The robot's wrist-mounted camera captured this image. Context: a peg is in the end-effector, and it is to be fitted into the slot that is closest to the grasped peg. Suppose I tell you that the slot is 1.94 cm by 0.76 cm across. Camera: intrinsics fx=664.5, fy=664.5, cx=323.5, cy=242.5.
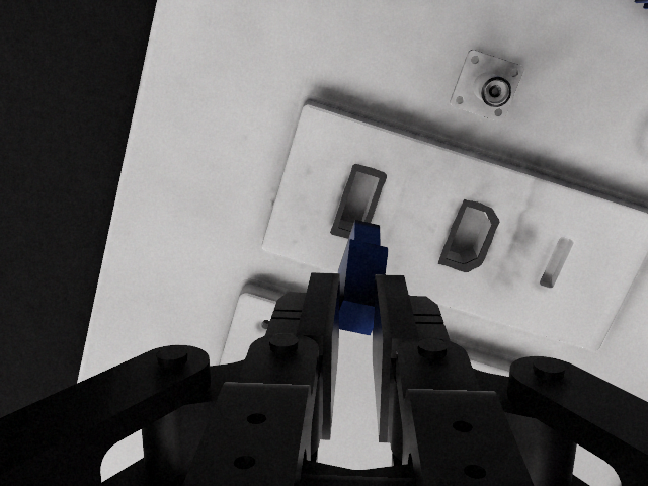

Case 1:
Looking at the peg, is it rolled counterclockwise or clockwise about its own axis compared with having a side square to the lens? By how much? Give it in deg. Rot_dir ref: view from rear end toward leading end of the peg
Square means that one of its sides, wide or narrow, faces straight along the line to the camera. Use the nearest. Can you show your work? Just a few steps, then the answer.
Across its leading end, its midline runs from (346, 246) to (370, 251)
Square to the camera, that would run from (345, 248) to (370, 248)
So it's rolled about 14° clockwise
So: 14° clockwise
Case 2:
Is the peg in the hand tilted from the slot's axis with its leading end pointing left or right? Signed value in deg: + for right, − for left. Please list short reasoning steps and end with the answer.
Leading end at (358, 248)
20 mm back along its center line: (357, 300)
If it were straight, that would be at (358, 277)
The difference has a component of 1.5 px left
At about 4.17 px/mm, that's 1.5 / 4.17 = 0.4 mm
Its rear end leans asin(0.4 / 20) = 1° that way, so its leading end points right
So: 1
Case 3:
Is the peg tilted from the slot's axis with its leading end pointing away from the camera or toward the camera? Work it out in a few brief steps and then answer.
Leading end at (358, 248)
20 mm back along its center line: (357, 300)
If it were straight, that would be at (358, 277)
The difference has a component of 25.2 px away from the camera
At about 3.83 px/mm, that's 25.2 / 3.83 = 6.6 mm
Its rear end leans asin(6.6 / 20) = 19° that way, so its leading end points toward the camera
So: Toward
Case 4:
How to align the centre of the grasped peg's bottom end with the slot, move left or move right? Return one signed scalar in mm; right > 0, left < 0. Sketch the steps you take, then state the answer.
Leading end at (358, 248), slot at (358, 203)
Gap along the axis ≈ 32.9 mm
Pushed straight in, it lands at (357, 212)
Its miss has a component of 0.6 px left
Scale that way ≈ 3.21 px/mm
Offset = 0.6 / 3.21 = 0.2 mm
So: 0.2
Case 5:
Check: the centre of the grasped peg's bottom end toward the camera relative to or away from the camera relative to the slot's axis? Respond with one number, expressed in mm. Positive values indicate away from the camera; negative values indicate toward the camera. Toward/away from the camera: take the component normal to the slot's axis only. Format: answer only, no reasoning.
3.0
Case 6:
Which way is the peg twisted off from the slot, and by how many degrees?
Counterclockwise, 3°
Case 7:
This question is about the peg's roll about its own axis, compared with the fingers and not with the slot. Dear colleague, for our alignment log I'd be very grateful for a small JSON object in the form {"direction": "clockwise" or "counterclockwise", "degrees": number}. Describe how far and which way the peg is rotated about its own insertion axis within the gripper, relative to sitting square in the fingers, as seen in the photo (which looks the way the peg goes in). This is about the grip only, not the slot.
{"direction": "clockwise", "degrees": 14}
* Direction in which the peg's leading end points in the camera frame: [0.05, -0.63, 0.78]
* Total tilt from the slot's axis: 19°
